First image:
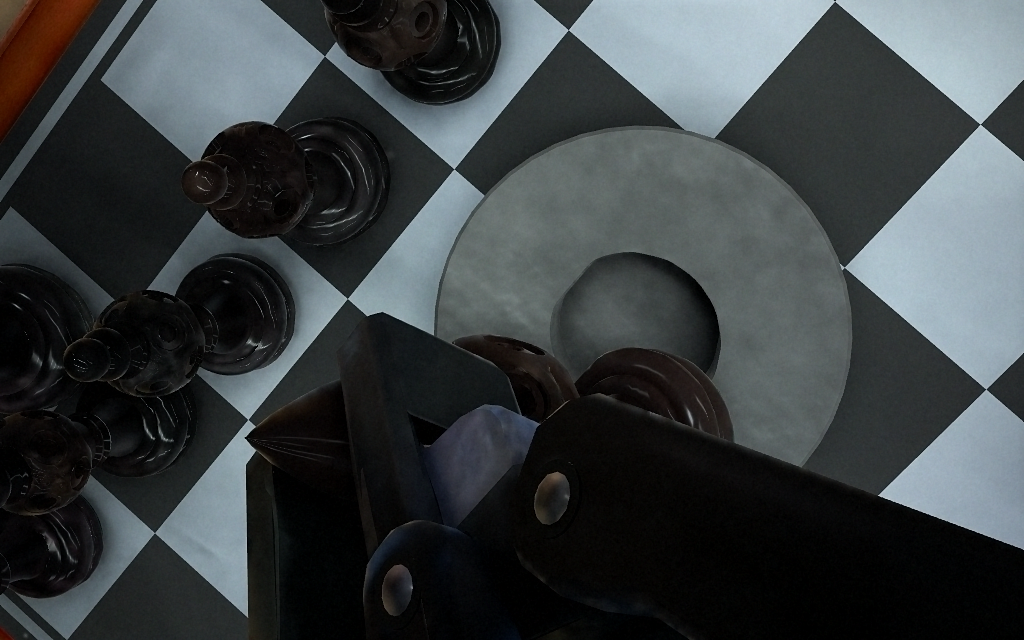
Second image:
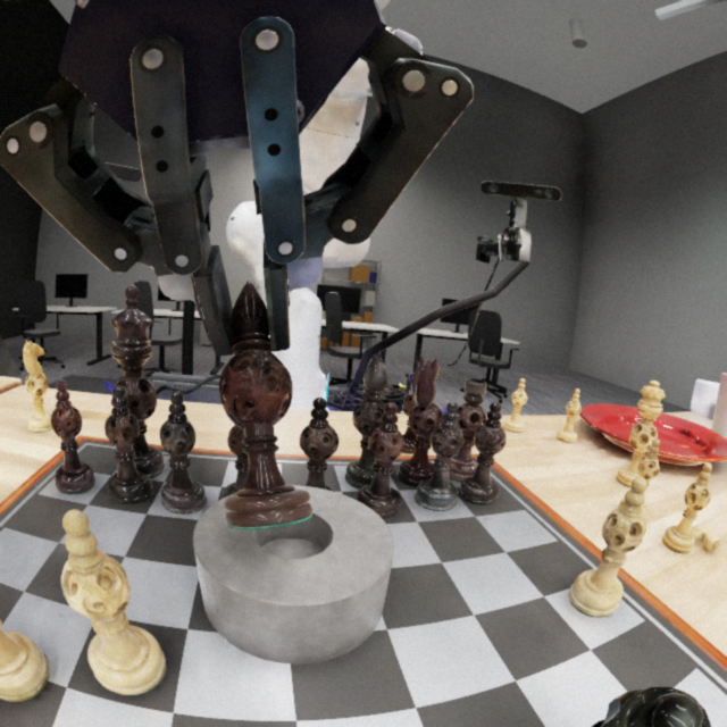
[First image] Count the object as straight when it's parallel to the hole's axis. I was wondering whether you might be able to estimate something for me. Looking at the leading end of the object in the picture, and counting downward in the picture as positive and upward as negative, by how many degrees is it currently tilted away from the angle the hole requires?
+11°
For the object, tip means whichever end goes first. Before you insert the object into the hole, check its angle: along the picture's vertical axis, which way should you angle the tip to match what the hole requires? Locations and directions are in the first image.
Up
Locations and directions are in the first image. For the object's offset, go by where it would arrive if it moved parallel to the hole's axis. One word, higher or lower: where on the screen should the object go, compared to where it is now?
higher
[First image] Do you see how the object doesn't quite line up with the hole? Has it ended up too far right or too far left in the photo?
It's ended up too far right.
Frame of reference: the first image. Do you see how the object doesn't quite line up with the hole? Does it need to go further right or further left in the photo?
It needs to go further left.
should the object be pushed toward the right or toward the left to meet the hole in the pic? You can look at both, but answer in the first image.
toward the left
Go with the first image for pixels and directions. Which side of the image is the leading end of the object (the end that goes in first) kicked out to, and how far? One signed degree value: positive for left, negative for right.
-27°
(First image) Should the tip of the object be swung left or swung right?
It should be swung left.
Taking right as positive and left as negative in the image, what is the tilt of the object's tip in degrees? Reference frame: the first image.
27°
